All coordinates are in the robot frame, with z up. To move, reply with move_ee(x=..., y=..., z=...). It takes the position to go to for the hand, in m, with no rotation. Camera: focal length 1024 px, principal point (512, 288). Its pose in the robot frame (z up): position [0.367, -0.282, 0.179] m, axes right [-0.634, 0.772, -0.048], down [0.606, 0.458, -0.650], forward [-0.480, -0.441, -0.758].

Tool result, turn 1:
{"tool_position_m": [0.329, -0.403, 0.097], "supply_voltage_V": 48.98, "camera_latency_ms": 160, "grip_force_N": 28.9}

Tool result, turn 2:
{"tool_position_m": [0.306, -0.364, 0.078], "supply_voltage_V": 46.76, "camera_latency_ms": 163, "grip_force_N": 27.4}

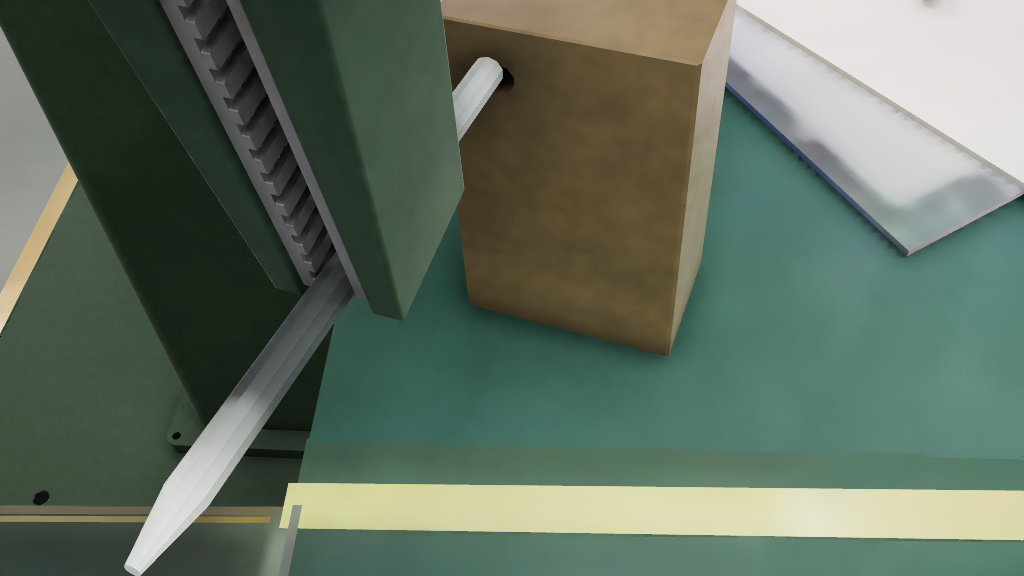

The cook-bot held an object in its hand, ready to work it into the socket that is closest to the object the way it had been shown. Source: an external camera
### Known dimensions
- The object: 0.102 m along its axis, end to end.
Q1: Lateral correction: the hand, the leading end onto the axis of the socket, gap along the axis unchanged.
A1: move_ee(x=0.306, y=-0.364, z=0.074)
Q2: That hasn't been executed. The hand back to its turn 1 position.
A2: move_ee(x=0.329, y=-0.403, z=0.097)
